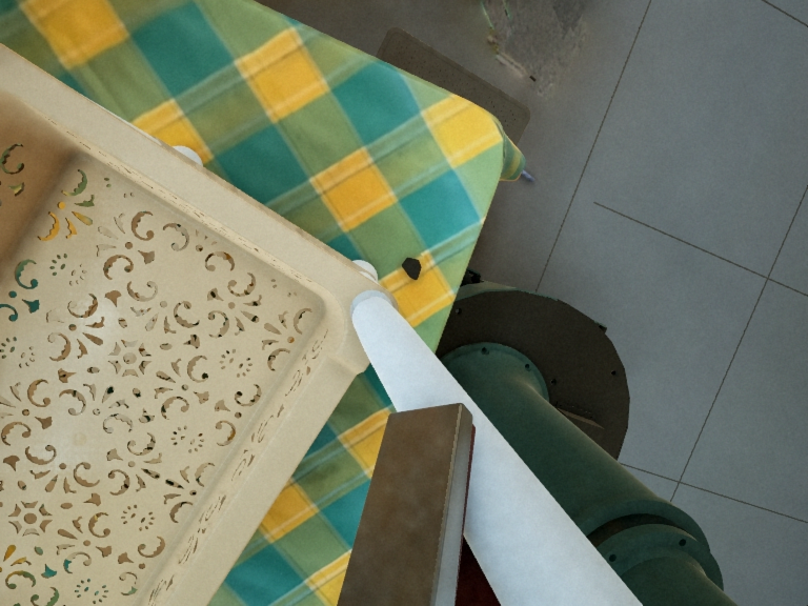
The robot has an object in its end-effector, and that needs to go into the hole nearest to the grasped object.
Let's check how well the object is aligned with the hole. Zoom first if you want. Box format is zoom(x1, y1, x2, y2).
zoom(310, 250, 480, 420)
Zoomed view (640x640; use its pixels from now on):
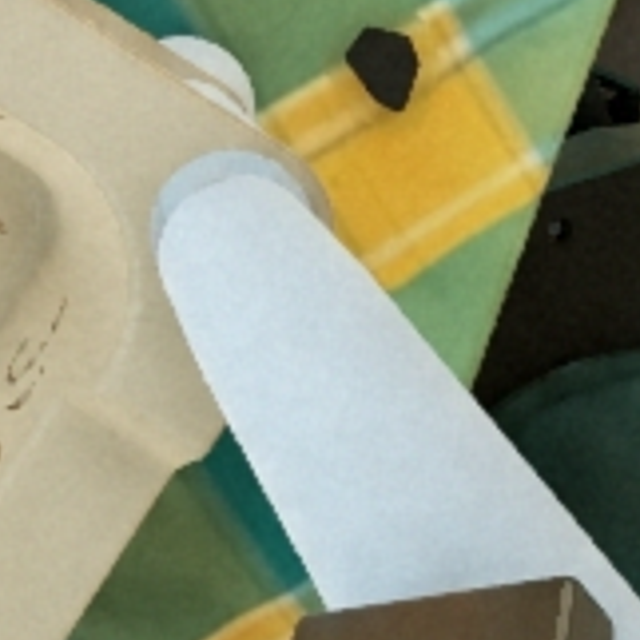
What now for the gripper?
Swing the object's tail end 12.8 degrees left and 16.6 degrees up in the image, pivoting on its leading end. Shift the object 0.6 mm up in the image. Then push it straight in.
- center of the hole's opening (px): (232,232)
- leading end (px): (233,246)
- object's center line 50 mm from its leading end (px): (437,548)
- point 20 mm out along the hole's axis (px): (247,266)
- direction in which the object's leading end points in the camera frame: [-0.35, -0.40, 0.85]
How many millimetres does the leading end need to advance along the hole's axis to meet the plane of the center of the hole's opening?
Unclear when looking along the axis: about 0 to 8 mm. A look from the side would settle it.
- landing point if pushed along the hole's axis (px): (230,238)
